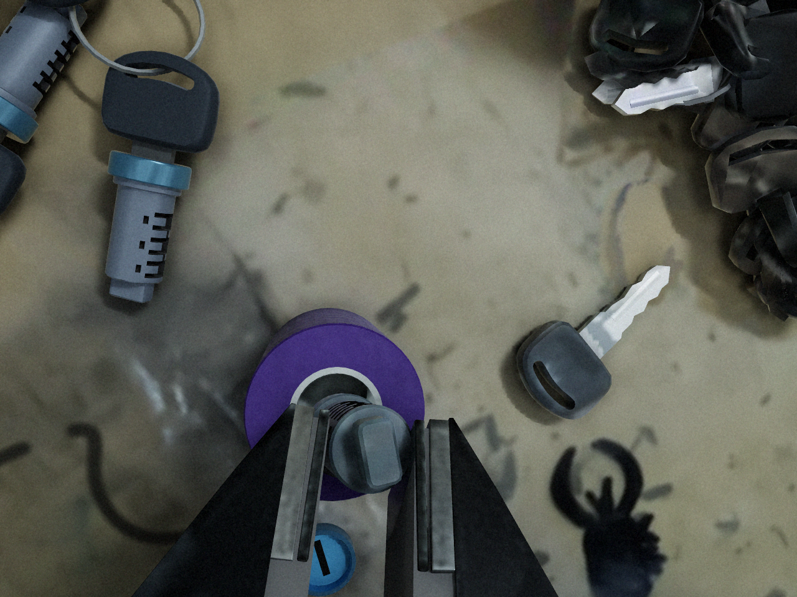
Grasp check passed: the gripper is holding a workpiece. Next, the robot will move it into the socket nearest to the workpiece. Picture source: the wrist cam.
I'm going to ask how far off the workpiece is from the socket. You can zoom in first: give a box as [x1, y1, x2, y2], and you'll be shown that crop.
[180, 307, 470, 597]
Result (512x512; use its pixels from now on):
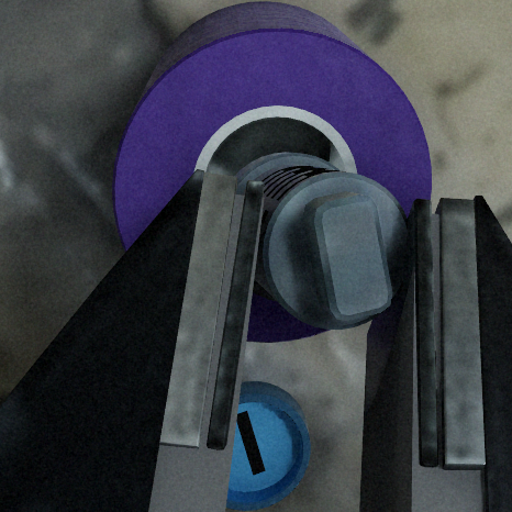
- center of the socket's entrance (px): (276, 187)
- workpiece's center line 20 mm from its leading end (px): (325, 242)
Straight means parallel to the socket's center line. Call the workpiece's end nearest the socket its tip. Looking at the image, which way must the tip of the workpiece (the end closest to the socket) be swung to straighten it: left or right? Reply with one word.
right
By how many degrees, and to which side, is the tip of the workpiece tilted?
9° to the left
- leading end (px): (284, 223)
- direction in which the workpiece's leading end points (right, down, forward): [-0.26, 0.13, 0.96]
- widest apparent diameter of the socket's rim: 146 px
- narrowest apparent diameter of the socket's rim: 139 px
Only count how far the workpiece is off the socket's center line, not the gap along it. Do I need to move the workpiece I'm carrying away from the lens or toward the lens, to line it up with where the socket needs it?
I need to move it toward the lens.
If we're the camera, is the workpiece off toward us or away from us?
away from us
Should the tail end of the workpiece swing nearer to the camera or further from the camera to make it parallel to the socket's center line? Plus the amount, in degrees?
9° further
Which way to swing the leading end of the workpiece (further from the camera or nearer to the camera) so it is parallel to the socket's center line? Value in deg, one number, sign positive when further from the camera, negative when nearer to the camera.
-9
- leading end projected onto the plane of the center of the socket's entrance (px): (282, 212)
